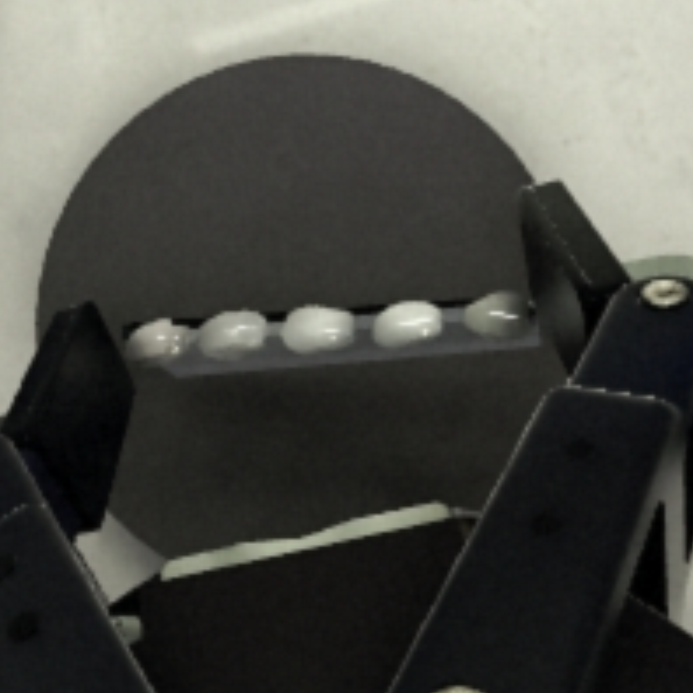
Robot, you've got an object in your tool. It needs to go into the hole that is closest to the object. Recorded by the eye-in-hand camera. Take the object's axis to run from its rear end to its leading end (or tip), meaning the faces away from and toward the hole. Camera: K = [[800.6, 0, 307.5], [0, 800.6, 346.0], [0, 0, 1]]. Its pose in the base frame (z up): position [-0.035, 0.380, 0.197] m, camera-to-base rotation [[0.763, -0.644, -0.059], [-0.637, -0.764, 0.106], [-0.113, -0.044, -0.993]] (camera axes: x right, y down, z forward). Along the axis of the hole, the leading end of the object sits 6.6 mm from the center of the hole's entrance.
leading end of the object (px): [348, 357]
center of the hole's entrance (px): [294, 320]
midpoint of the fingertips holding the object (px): [312, 270]
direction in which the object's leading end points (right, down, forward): [0.24, 0.17, 0.96]
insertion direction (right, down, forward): [0.11, 0.04, 0.99]
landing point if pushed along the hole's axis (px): [350, 358]
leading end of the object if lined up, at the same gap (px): [290, 318]
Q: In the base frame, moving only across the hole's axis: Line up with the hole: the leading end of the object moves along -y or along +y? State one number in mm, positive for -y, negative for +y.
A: -14.1
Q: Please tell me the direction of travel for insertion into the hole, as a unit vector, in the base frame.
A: [0.00, 0.00, -1.00]
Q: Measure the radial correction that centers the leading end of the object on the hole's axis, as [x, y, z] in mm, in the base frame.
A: [-4.1, 14.1, 0.0]
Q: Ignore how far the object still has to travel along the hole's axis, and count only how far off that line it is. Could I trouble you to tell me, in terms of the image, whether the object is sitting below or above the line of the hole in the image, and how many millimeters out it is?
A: Below, 8.2 mm
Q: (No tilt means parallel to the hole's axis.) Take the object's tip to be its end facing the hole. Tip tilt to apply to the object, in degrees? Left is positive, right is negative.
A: +8°
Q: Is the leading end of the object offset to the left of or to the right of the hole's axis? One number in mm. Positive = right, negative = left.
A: 12.1
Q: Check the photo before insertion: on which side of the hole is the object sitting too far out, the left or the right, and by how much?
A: The right, 12.1 mm
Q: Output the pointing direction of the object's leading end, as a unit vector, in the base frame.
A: [0.02, -0.18, -0.98]
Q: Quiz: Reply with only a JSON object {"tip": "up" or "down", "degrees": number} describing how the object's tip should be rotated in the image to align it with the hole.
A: {"tip": "up", "degrees": 7}
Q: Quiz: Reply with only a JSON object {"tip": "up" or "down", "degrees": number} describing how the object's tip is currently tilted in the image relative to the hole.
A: {"tip": "down", "degrees": 7}
